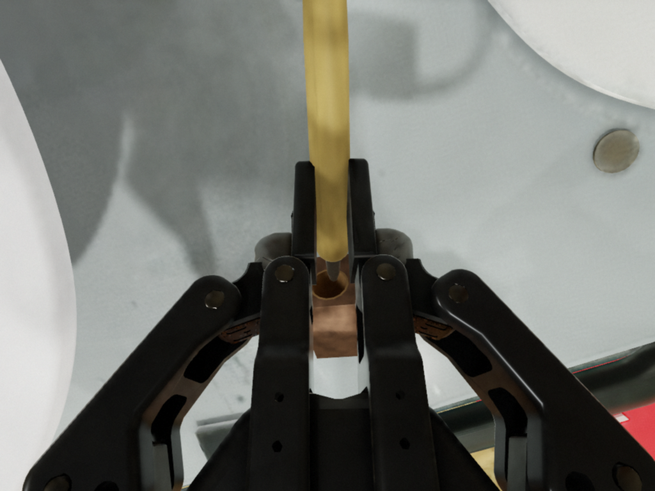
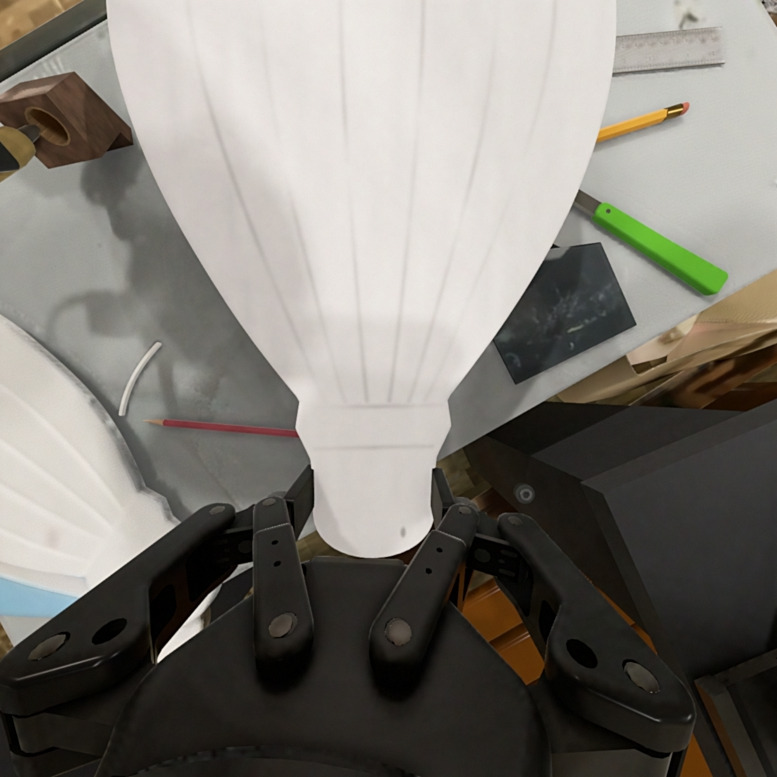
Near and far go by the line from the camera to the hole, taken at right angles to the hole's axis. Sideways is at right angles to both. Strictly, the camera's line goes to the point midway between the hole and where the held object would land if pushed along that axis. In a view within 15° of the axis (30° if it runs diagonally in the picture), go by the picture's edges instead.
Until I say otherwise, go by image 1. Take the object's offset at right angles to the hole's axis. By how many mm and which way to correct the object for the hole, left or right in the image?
3 mm left
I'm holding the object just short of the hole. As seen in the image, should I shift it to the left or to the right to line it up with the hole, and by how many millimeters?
To the left, 3 mm
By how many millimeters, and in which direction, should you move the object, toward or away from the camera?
2 mm away from the camera
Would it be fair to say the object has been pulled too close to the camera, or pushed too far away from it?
pulled
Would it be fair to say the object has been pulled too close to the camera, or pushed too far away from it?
pulled
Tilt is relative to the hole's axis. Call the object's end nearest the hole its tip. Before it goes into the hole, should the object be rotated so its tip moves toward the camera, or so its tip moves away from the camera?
It should be rotated so its tip moves toward the camera.
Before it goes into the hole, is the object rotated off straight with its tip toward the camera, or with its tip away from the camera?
It's rotated with its tip away from the camera.
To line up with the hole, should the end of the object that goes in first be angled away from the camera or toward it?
toward
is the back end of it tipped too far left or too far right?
right
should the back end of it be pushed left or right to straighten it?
left
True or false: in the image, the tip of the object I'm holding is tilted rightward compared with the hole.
False
